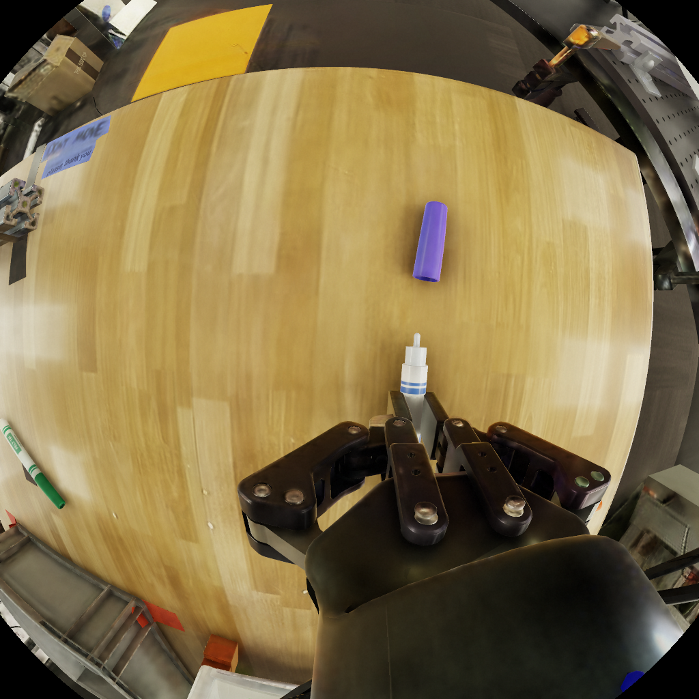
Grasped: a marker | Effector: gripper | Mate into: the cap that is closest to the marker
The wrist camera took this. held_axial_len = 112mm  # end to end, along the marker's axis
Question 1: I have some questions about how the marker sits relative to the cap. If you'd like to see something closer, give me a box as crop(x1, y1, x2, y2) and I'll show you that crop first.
crop(340, 230, 520, 410)
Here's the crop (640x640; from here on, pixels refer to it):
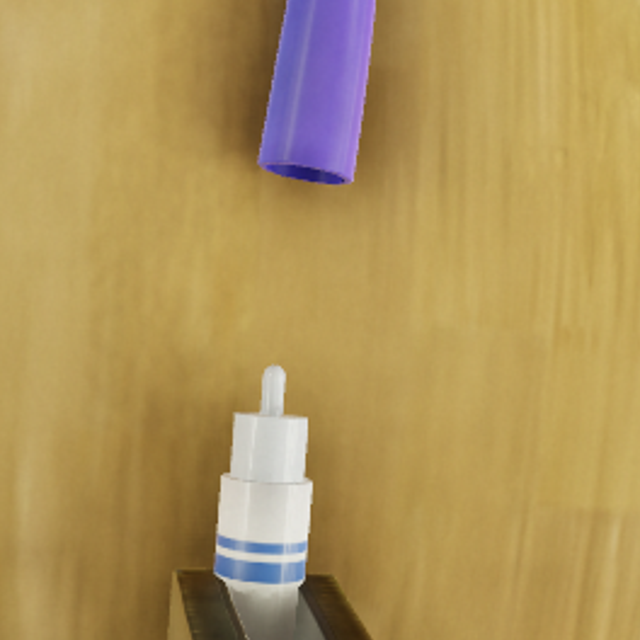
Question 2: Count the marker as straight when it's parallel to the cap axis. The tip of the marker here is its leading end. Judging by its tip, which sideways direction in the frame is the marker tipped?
Left
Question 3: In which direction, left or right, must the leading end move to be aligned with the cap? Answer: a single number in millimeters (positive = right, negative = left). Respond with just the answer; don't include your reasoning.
-0.6
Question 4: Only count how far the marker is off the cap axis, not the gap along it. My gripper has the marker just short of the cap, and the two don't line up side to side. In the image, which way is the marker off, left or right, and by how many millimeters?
Right, 0.6 mm
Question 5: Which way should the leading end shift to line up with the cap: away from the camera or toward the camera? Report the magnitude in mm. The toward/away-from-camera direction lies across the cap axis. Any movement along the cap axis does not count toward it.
Unclear from this view: probably between 5.0 mm toward and 6.0 mm away. A closer look or another angle would help.
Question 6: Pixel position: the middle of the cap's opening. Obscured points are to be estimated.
(305, 173)
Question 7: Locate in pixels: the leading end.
(274, 364)
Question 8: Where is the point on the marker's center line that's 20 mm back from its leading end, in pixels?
(266, 495)
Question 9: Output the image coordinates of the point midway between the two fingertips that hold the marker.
(249, 624)
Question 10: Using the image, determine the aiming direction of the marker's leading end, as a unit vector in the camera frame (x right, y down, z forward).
[0.05, -1.00, -0.08]
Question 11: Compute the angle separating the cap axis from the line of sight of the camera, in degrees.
80
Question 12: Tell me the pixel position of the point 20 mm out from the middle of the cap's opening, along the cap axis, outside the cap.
(283, 299)
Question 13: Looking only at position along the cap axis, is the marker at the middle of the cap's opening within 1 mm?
no
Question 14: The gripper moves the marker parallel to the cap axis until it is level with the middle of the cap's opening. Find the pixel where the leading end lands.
(309, 171)
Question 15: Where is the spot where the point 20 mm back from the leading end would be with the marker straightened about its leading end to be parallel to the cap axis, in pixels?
(249, 493)
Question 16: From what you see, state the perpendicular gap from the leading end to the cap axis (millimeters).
2.9
